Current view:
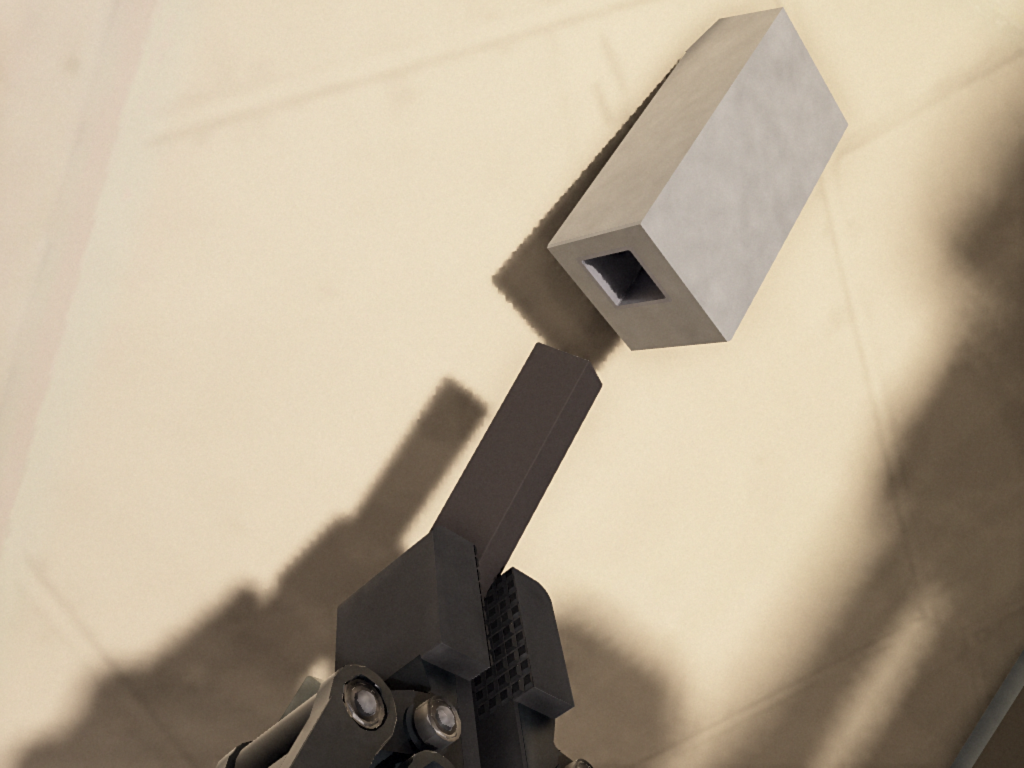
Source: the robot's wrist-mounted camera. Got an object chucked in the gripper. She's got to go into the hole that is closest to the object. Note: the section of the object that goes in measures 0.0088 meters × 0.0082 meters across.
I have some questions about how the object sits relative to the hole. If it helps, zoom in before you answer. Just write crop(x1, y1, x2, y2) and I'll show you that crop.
crop(370, 250, 760, 640)
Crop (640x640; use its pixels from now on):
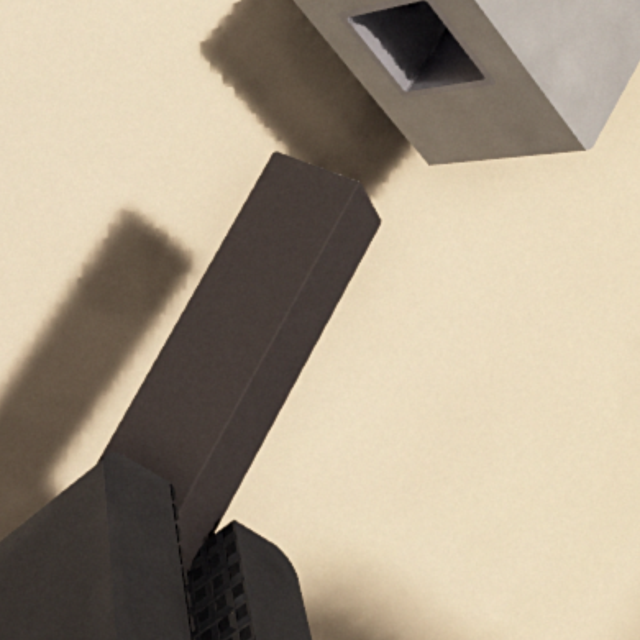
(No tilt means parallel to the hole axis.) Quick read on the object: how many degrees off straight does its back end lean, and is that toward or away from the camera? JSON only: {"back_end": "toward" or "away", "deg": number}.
{"back_end": "away", "deg": 11}
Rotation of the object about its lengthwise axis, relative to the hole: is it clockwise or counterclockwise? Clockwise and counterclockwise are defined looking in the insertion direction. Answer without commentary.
clockwise
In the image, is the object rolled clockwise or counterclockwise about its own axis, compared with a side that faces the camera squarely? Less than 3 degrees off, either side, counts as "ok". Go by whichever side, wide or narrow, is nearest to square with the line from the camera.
counterclockwise
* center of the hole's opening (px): (415, 48)
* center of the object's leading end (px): (329, 184)
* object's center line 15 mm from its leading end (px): (245, 334)
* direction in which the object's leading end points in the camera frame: [0.49, -0.84, 0.24]
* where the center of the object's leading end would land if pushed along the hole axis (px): (417, 48)
